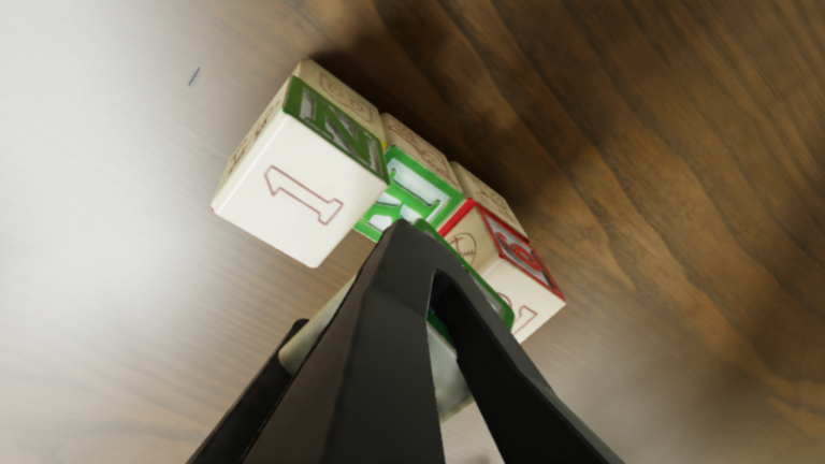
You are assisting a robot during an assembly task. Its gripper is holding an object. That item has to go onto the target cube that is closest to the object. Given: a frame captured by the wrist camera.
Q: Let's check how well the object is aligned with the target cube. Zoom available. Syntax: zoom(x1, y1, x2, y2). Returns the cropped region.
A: zoom(250, 30, 610, 390)
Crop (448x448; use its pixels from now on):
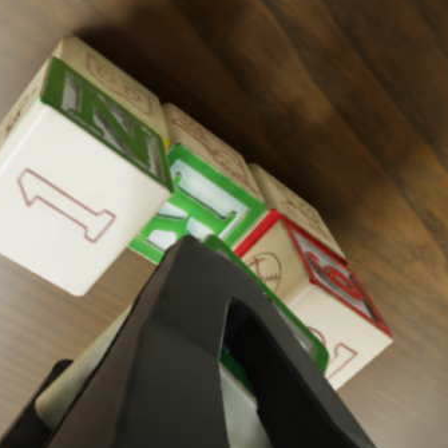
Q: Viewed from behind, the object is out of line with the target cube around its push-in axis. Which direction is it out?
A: Clockwise
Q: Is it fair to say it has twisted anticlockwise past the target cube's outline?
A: No
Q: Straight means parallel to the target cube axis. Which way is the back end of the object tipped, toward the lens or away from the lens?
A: Toward the lens
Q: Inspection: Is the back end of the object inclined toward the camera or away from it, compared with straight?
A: The back end is inclined 20° toward the camera.
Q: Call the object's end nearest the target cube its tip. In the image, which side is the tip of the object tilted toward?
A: Right
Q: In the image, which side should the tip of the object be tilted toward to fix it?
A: Left
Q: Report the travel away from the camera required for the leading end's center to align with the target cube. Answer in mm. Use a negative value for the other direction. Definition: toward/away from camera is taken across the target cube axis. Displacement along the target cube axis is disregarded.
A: 0
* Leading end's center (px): [216, 339]
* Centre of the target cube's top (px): [186, 220]
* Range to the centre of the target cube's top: 15.6 cm
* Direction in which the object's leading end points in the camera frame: [0.31, -0.29, 0.90]
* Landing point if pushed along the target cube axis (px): [187, 218]
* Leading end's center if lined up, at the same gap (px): [216, 341]
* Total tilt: 29°
